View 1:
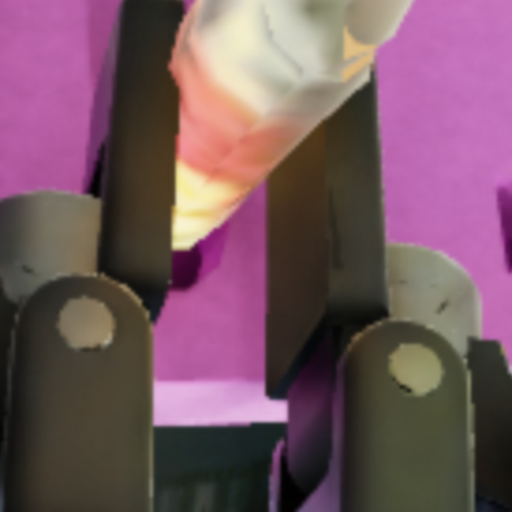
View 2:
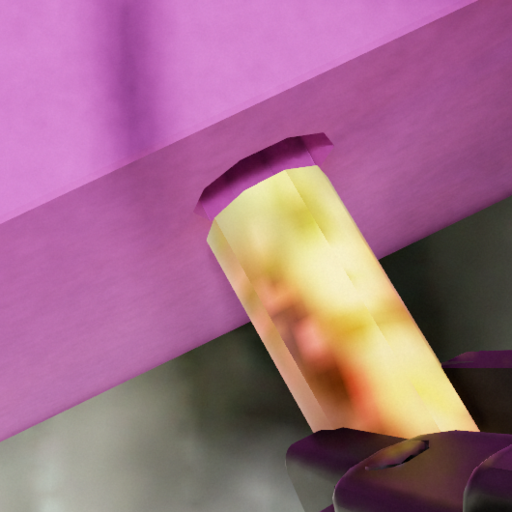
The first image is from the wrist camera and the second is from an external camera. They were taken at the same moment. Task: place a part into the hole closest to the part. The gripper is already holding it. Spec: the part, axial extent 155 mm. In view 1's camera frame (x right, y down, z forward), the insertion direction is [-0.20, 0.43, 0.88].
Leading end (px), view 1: [166, 187]
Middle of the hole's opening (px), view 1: [161, 223]
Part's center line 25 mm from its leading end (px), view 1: [201, 134]
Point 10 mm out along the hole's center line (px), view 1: [175, 201]
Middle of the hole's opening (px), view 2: [264, 178]
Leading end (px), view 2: [266, 206]
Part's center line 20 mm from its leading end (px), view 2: [341, 337]
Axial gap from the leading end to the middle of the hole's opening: 2 mm
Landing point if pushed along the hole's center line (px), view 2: [259, 193]
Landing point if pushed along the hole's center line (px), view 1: [163, 192]

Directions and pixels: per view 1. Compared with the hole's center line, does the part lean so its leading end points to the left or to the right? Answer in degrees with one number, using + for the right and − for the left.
2

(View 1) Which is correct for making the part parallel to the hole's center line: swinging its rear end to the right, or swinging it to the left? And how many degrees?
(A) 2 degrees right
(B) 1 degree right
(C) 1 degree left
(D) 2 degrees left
A

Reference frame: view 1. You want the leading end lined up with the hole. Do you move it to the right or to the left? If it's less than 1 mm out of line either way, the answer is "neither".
neither

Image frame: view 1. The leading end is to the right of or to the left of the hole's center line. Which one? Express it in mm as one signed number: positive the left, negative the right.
0

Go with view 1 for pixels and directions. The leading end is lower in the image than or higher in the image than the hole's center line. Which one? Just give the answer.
Higher

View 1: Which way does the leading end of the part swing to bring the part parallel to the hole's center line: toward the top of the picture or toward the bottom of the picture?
Down

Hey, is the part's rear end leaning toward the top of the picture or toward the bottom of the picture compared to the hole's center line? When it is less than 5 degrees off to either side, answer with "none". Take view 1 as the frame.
none

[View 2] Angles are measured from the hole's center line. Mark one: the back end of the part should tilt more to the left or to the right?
left
